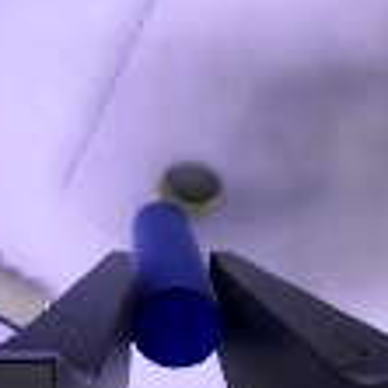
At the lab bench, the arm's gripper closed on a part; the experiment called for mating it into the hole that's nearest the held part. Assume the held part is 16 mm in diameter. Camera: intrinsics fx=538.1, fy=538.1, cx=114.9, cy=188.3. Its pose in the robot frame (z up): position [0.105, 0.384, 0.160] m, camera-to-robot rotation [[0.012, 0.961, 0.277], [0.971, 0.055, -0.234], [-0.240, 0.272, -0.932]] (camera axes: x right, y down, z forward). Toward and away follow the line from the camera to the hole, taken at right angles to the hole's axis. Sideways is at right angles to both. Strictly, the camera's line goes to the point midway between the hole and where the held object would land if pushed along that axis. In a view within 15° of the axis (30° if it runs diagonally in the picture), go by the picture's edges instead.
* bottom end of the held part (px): (161, 229)
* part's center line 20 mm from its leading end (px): (166, 260)
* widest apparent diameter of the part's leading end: 61 px
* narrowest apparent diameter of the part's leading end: 57 px
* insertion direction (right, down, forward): [0.24, -0.27, 0.93]

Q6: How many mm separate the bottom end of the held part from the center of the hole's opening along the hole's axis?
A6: Hard to tell at this size: roughly 5 to 21 mm. A closer look would help.
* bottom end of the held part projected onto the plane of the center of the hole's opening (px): (166, 218)
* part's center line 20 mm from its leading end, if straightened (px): (147, 259)

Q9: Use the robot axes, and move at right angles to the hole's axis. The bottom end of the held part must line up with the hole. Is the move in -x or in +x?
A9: -x

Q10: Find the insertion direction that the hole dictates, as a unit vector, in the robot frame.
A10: [0.00, 0.00, -1.00]

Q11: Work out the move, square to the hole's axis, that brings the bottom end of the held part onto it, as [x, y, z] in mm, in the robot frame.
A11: [-8.4, 6.1, 0.0]

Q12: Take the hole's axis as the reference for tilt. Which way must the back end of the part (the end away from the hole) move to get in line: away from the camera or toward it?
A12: Away from the camera

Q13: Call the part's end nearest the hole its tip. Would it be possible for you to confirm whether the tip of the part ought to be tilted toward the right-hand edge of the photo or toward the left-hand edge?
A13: It ought to be tilted toward the right-hand edge.

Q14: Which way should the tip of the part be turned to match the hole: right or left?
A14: Right

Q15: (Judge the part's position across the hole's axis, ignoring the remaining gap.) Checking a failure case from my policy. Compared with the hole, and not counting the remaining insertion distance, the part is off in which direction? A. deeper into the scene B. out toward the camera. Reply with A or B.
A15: A

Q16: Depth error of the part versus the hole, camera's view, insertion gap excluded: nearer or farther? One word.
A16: farther

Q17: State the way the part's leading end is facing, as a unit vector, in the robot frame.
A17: [0.00, -0.22, -0.98]

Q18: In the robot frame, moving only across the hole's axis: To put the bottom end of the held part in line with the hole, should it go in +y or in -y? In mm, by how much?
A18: 6.1 mm +y
